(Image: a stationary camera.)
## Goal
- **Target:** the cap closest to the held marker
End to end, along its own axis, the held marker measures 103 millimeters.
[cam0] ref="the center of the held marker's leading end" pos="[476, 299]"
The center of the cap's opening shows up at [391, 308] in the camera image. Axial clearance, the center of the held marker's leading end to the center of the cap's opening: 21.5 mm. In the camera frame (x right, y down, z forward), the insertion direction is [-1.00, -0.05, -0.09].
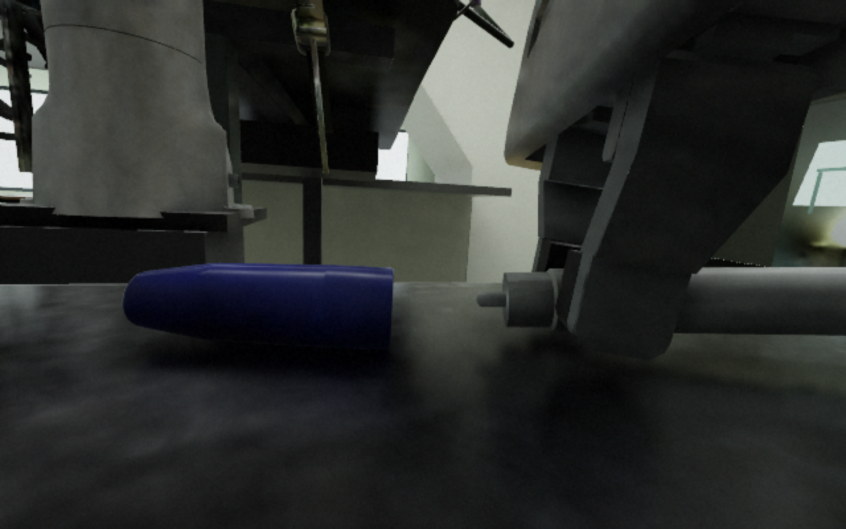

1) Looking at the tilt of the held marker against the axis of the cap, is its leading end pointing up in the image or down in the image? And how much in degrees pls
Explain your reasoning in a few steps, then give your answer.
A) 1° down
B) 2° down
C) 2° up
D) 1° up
Leading end at [476, 299]
50 mm back along its center line: [684, 300]
If it were straight, that would be at [658, 307]
The difference has a component of 6.8 px up in the image
At about 3.93 px/mm, that's 6.8 / 3.93 = 1.7 mm
Its back end leans asin(1.7 / 50) = 2° that way, so its leading end points down in the image
=> B

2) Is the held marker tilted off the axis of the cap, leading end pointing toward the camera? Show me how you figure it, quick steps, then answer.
Leading end at [476, 299]
50 mm back along its center line: [684, 300]
If it were straight, that would be at [658, 307]
The difference has a component of 29.8 px toward the camera
At about 3.07 px/mm, that's 29.8 / 3.07 = 9.7 mm
Its back end leans asin(9.7 / 50) = 11° that way, so its leading end points away from the camera
=> no
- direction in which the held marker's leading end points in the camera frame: [-0.99, 0.01, 0.10]
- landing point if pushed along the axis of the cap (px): [392, 295]
